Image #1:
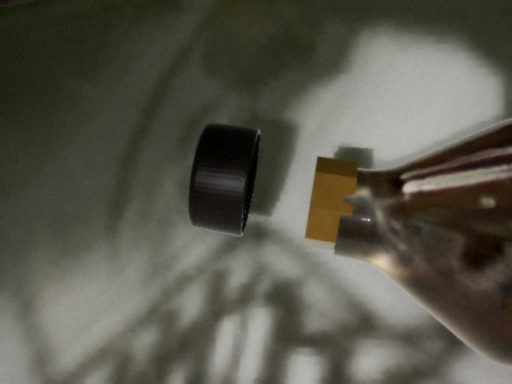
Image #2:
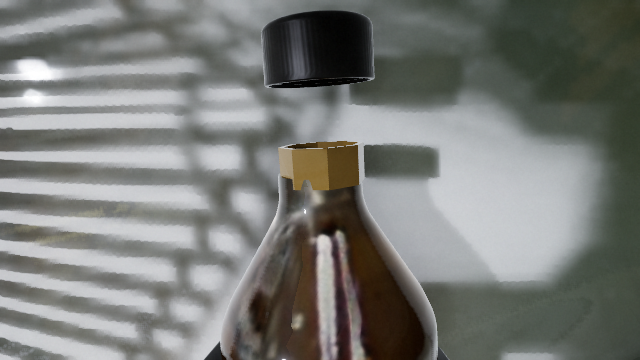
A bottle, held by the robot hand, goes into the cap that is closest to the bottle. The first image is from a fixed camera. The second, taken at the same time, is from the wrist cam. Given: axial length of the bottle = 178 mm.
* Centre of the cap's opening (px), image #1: (250, 183)
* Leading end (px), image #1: (309, 201)
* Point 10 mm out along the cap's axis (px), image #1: (284, 188)
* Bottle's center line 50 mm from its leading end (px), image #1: (488, 227)
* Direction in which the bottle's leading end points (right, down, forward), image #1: [-0.98, -0.15, 0.11]
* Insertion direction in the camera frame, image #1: [-0.98, -0.16, 0.08]
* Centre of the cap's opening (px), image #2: (319, 82)
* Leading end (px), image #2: (321, 143)
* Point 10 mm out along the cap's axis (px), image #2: (321, 118)
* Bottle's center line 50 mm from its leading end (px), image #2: (330, 296)
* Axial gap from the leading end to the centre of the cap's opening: 17.5 mm
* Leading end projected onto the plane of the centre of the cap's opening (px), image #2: (317, 83)
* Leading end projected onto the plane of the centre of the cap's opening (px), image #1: (249, 191)

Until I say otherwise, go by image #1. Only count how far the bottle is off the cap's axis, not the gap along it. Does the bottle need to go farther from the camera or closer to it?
Closer to the camera, by 2.5 mm.

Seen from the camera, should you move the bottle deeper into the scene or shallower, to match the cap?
Shallower

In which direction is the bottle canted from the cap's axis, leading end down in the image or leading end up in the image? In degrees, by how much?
Down, 1 degree

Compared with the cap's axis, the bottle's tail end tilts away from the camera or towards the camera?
Towards

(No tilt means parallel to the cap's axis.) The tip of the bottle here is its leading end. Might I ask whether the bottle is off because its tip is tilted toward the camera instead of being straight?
No

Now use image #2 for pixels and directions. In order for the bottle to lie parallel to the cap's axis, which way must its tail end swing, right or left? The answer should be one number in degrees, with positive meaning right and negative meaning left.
0
